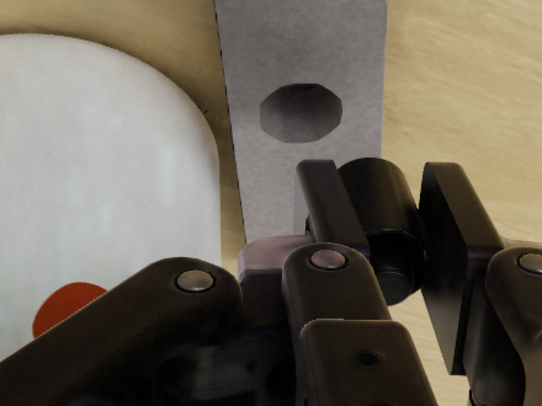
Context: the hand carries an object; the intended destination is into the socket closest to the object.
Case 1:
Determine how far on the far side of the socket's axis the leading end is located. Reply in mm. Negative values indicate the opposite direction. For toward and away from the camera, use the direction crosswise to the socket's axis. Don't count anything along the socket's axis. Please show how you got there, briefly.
Leading end at [366, 188], socket at [300, 114]
Gap along the axis ≈ 24.7 mm
Pushed straight in, it lands at [352, 101]
Its miss has a component of 5.4 px closer to the camera
Scale that way ≈ 3.33 px/mm
Offset = 5.4 / 3.33 = 1.6 mm
Answer: -1.6
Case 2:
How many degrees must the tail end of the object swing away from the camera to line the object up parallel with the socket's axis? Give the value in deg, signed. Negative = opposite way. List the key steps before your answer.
If it were straight, the object would be seen about 50° from end-on
It's seen about 39° from end-on
Its tail end leans 50 - 39 = 11° closer to the camera, so its leading end points farther from the camera
Answer: 11
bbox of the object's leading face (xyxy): [325, 156, 407, 219]
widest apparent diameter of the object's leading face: 82 px
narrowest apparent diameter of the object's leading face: 62 px
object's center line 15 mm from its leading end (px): [376, 239]
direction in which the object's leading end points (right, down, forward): [0.03, -0.60, 0.80]
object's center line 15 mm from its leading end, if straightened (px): [376, 249]
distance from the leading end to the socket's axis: 11.4 mm
